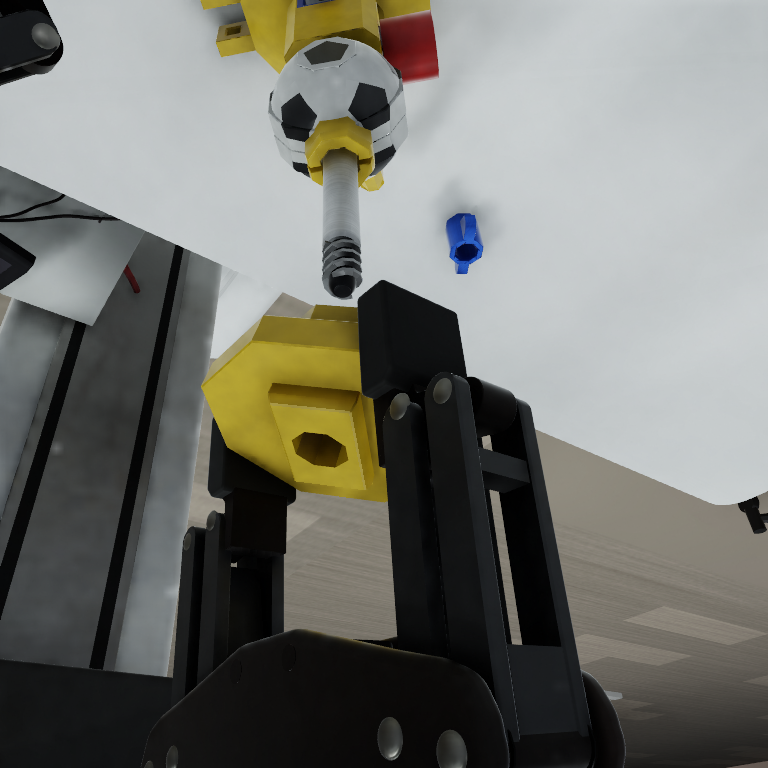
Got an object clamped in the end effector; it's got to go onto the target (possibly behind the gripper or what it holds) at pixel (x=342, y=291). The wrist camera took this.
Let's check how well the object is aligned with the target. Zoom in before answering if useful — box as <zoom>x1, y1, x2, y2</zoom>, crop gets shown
<zoom>250, 160, 560, 470</zoom>
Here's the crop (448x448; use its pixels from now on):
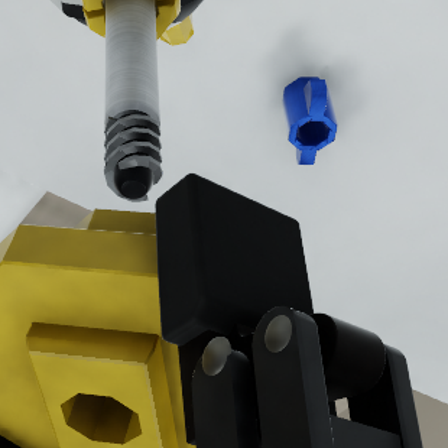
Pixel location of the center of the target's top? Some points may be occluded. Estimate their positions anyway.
[133, 189]
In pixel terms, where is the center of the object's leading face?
[147, 279]
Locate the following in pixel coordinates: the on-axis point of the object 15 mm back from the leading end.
[122, 354]
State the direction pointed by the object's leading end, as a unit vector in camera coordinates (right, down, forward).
[0.20, -0.74, 0.64]
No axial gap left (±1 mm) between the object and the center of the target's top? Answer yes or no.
no
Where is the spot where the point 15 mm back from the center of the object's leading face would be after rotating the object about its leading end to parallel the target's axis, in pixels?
[149, 360]
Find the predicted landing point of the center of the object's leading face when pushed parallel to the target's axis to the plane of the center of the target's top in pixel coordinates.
[143, 163]
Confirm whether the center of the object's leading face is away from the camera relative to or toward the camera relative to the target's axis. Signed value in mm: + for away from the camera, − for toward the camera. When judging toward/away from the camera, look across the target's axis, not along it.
-6
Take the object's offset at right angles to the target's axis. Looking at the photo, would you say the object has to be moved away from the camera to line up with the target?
Yes
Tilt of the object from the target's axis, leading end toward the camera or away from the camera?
away
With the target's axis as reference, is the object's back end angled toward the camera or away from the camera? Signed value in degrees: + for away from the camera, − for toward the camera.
-3.7
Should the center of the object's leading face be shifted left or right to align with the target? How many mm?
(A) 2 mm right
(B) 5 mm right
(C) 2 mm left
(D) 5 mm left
C
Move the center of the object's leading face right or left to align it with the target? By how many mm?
2 mm left
